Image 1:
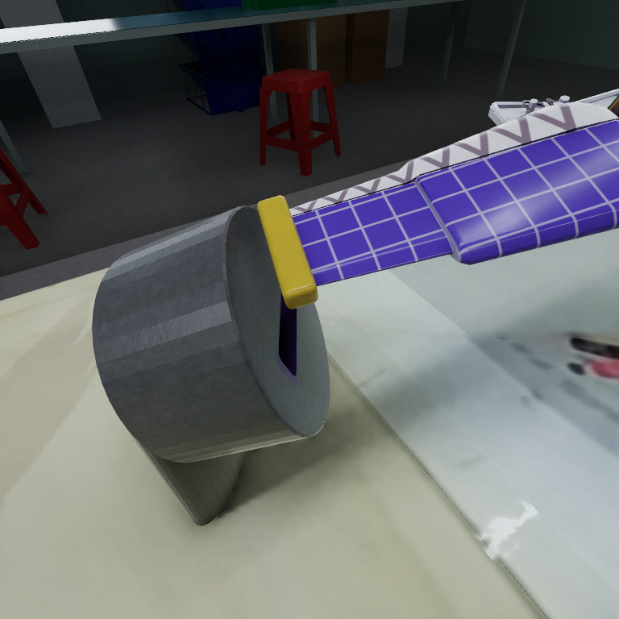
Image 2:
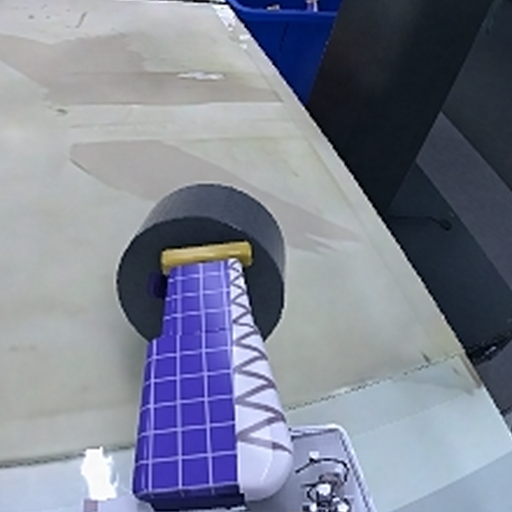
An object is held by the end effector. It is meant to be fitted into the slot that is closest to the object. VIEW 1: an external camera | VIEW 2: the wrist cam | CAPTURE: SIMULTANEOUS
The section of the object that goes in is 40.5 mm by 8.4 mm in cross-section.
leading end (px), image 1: (270, 253)
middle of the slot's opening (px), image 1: (288, 317)
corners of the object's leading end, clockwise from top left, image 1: (254, 200), (260, 217), (288, 312), (283, 298)
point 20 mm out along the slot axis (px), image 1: (340, 301)
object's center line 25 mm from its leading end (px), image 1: (346, 230)
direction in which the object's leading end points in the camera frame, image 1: [-0.95, 0.30, -0.03]
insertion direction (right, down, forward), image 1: [-0.92, 0.29, 0.27]
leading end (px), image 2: (206, 251)
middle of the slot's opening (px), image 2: (198, 295)
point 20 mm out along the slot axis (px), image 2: (191, 317)
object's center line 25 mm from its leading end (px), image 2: (208, 289)
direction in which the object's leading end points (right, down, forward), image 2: [-0.08, -0.58, 0.81]
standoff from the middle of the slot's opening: 7.4 mm
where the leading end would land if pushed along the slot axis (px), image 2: (208, 244)
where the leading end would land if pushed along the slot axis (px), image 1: (249, 261)

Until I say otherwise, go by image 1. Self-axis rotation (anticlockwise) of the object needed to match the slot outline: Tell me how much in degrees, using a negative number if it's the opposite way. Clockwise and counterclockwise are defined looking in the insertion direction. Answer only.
-15

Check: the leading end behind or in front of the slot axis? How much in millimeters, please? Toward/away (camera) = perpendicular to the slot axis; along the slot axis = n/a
18.2 mm in front

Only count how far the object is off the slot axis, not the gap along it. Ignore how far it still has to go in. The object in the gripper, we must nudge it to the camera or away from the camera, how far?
Away from the camera, 18.2 mm.

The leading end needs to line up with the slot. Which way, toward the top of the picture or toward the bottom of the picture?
down

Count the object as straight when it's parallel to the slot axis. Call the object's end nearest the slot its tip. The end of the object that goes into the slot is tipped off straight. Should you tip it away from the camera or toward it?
away

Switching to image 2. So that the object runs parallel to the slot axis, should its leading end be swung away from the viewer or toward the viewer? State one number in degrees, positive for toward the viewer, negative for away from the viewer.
-11

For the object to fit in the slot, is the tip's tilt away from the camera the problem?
No
